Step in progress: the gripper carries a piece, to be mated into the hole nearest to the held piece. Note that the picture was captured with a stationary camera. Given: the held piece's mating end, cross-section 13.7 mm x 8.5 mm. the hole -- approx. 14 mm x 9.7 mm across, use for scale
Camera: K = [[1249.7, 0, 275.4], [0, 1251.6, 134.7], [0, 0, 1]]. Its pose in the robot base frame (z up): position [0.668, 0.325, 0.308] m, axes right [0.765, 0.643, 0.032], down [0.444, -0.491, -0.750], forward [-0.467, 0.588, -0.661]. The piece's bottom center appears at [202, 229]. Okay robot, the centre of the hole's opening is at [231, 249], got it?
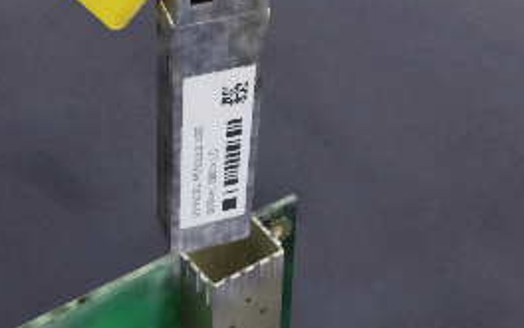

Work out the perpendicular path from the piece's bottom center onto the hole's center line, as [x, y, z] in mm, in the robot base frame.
[2.6, 4.4, 0.0]
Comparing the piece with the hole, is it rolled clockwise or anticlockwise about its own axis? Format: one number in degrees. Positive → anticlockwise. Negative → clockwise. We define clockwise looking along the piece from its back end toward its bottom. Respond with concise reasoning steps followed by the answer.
Across its bottom, its midline runs from [162, 239] to [241, 220]
Matched to the hole, that would run from [167, 246] to [236, 213]
So it's rolled about 15° clockwise
Answer: -15
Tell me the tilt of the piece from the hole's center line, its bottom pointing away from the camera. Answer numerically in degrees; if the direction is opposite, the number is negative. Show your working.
If it were straight, the piece would be seen about 44° from end-on
It's seen about 42° from end-on
Its back end leans 44 - 42 = 2° nearer to the camera, so its bottom points further from the camera
Answer: 2
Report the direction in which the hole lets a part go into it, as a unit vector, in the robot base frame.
[0.00, 0.00, -1.00]
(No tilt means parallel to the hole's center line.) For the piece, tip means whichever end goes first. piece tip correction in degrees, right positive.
2
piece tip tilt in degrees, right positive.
-2
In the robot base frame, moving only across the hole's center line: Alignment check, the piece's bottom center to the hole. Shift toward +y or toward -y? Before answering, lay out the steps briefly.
Move to the right ≈ 4.9 mm, along [0.74, 0.67, 0.00]
Move further from the camera ≈ 1.5 mm, along [-0.67, 0.74, 0.00]
y: 4.9 × 0.67 + 1.5 × 0.74 = 4.4 mm
Answer: +y
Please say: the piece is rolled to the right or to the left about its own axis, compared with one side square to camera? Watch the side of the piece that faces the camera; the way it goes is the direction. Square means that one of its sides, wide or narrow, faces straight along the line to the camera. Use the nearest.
right
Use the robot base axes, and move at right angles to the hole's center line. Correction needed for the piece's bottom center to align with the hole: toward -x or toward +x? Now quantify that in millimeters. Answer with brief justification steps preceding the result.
Move to the right ≈ 4.9 mm, along [0.74, 0.67, 0.00]
Move further from the camera ≈ 1.5 mm, along [-0.67, 0.74, 0.00]
x: 4.9 × 0.74 + 1.5 × -0.67 = 2.6 mm
Answer: +x, 2.6 mm
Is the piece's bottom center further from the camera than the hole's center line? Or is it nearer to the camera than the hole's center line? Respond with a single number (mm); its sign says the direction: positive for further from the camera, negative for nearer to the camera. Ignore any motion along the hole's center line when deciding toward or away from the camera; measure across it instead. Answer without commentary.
-1.5
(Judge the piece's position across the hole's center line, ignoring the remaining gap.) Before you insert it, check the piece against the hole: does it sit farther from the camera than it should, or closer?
Closer
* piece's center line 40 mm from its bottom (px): [210, 42]
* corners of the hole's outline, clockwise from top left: [181, 249], [249, 216], [282, 249], [213, 284]
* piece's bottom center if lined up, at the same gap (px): [232, 223]
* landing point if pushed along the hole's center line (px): [202, 255]
